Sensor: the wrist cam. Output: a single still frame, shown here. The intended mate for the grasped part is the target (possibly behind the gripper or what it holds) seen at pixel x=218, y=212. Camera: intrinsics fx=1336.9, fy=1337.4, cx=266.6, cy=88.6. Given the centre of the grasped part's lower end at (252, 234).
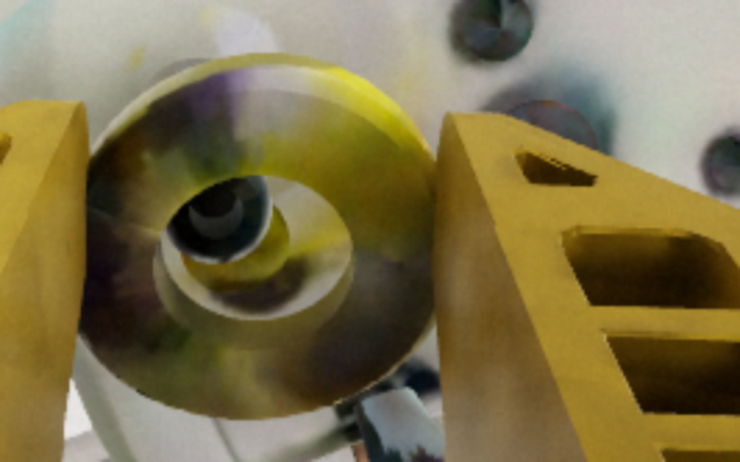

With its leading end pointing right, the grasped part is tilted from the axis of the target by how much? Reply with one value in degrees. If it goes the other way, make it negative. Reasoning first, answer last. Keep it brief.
Leading end at (252, 234)
10 mm back along its center line: (249, 291)
If it were straight, that would be at (264, 275)
The difference has a component of 18.7 px left
At about 11.72 px/mm, that's 18.7 / 11.72 = 1.6 mm
Its tail end leans asin(1.6 / 10) = 9° that way, so its leading end points right
Final answer: +9
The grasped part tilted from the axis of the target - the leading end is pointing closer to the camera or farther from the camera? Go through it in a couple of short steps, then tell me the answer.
If it were straight, the grasped part would be seen about 22° from end-on
It's seen about 29° from end-on
Its tail end leans 29 - 22 = 7° farther from the camera, so its leading end points closer to the camera
Final answer: Closer
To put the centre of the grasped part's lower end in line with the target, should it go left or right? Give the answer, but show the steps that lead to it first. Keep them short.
Leading end at (252, 234), target at (218, 212)
Gap along the axis ≈ 7.6 mm
Pushed straight on, it lands at (244, 206)
Its miss has a component of 27.0 px right
Scale that way ≈ 10.23 px/mm
Offset = 27.0 / 10.23 = 2.6 mm
Final answer: Left
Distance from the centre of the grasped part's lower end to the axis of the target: 2.6 mm
